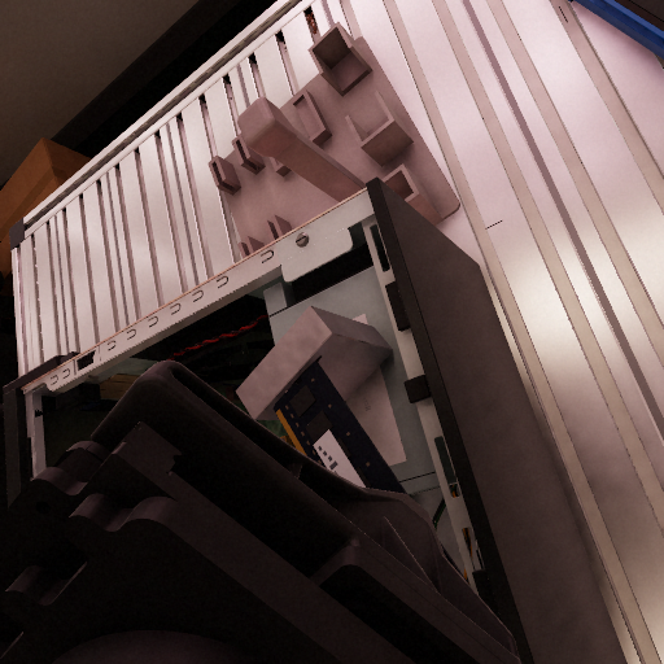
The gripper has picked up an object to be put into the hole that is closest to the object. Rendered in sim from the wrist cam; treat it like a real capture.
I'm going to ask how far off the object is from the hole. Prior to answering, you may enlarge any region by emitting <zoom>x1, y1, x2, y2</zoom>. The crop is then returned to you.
<zoom>210, 310, 420, 520</zoom>
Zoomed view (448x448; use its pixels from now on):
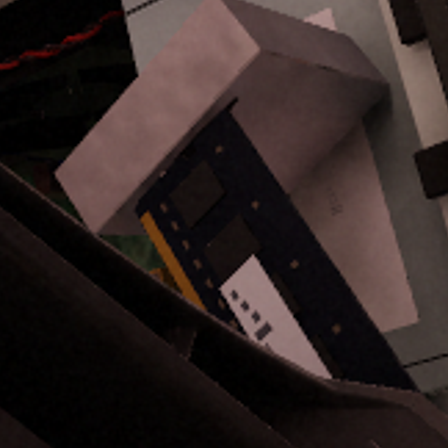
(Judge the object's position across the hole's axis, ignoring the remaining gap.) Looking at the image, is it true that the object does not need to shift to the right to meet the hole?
No
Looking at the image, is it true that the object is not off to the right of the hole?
Yes
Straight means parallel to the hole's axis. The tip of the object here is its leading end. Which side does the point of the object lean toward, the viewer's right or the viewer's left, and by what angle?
The viewer's right, 3°
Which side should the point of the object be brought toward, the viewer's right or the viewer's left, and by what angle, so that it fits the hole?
The viewer's left, 3°
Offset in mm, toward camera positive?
2.3 mm
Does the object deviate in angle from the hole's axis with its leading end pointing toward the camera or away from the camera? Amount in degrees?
away, 3°
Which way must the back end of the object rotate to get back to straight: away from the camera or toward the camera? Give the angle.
Away from the camera, 3°
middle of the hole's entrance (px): (189, 150)
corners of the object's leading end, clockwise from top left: (224, 108), (228, 109), (136, 207), (132, 206)
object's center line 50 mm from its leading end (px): (307, 361)
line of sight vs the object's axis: 60°
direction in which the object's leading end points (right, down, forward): [-0.50, -0.68, 0.53]
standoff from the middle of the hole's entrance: 1.4 mm
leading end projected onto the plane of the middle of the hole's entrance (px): (176, 153)
